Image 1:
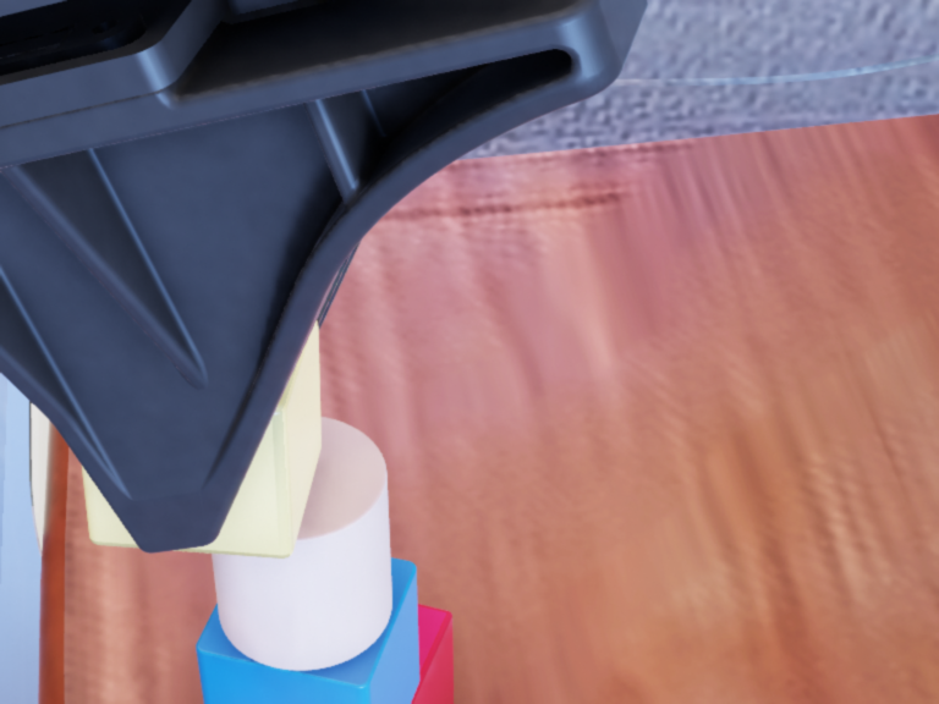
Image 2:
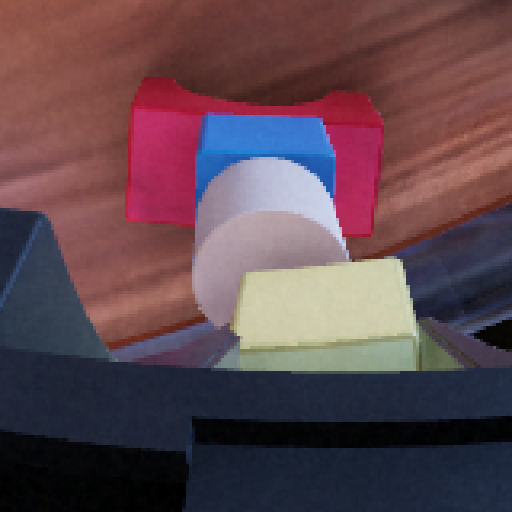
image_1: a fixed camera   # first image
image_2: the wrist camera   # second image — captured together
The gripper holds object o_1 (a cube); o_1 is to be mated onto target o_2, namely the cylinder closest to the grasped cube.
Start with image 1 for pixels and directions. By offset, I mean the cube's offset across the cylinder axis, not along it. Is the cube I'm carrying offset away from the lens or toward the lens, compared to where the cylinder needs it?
It's offset toward the lens.
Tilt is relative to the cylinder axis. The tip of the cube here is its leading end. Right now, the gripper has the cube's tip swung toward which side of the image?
Left
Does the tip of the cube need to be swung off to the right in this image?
Yes.
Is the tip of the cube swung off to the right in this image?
No.
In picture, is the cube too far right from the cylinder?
No
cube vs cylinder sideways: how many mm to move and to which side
13.5 mm, right
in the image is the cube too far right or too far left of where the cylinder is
too far left
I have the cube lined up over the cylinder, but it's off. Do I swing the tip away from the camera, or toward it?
Away from the camera.
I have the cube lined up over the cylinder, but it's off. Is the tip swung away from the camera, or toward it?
Toward the camera.
